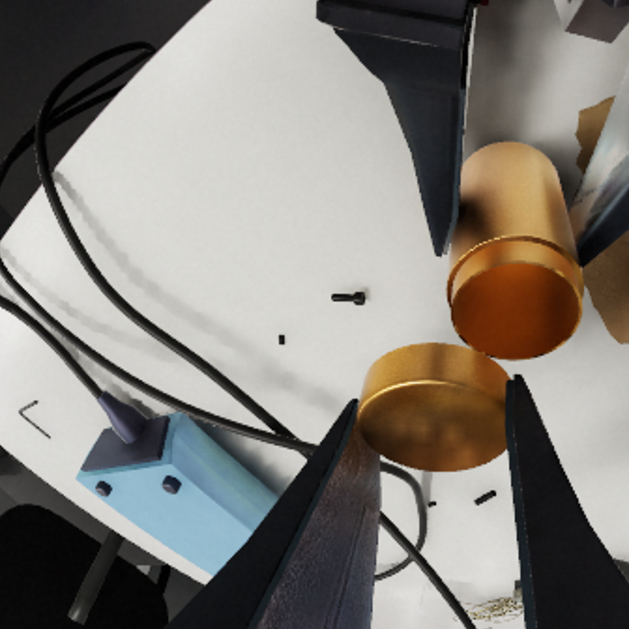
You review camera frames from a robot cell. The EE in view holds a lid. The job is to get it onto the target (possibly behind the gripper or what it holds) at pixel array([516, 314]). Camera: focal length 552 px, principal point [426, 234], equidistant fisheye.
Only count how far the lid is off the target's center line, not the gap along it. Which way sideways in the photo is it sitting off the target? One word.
left
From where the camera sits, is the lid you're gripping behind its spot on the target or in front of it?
Behind
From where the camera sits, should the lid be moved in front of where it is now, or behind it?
in front
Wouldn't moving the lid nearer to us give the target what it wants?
Yes
